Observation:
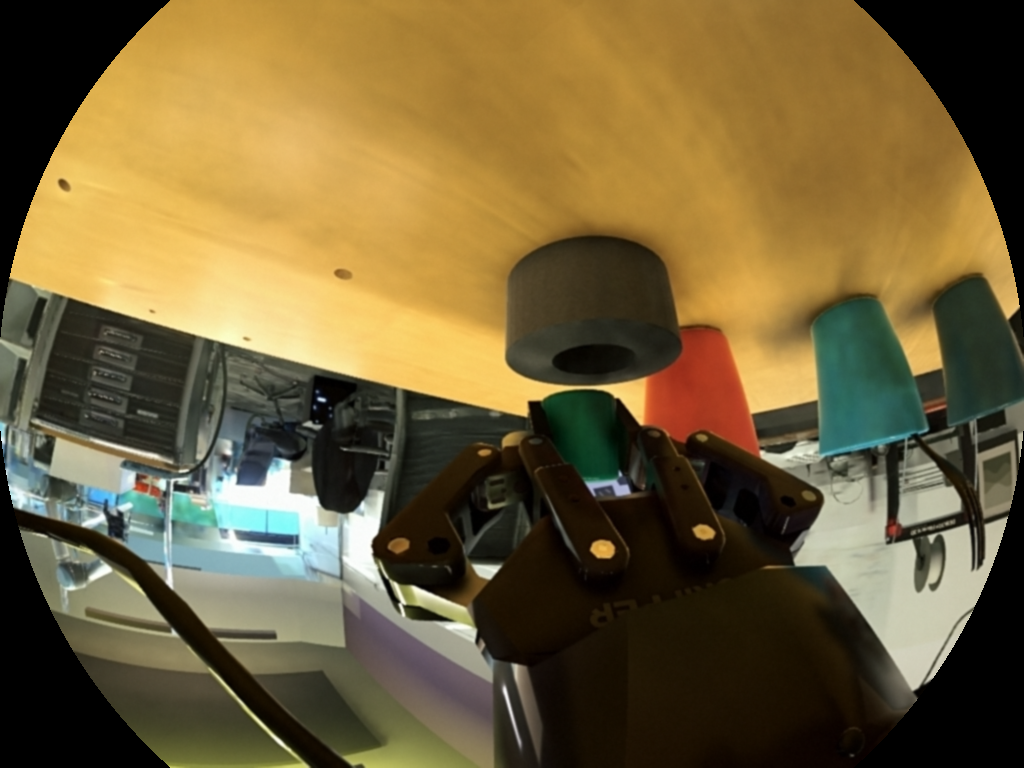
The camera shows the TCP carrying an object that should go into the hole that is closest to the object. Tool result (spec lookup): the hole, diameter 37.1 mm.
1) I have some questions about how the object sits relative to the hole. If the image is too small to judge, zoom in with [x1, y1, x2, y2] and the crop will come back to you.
[440, 260, 680, 500]
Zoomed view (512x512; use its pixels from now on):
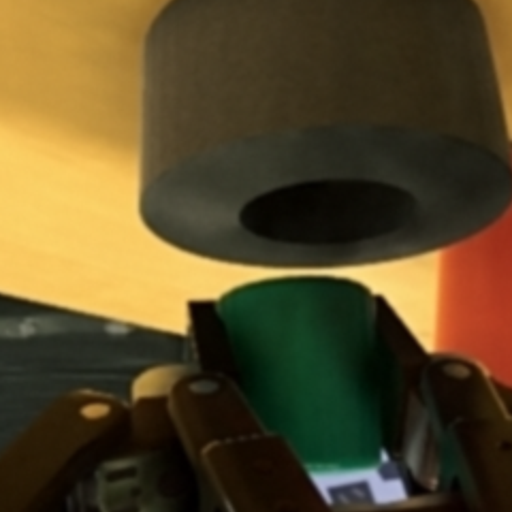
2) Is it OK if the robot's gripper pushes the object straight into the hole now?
Not yet. Shift the object 8 mm to the right and 14 mm toward the viewer. Then push it straight in.
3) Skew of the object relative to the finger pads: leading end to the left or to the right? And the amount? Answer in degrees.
Right, 2°
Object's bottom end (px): (294, 296)
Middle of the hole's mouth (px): (329, 215)
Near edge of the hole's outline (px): (329, 179)
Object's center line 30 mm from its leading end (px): (301, 435)
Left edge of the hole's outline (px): (238, 220)
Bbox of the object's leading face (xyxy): [214, 272, 373, 316]
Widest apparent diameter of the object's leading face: 158 px
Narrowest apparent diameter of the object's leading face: 43 px
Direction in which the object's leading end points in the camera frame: [-0.01, -0.95, 0.31]
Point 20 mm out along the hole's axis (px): (335, 311)
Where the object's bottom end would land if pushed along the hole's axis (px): (291, 239)
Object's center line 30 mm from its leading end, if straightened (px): (297, 435)
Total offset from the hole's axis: 16 mm
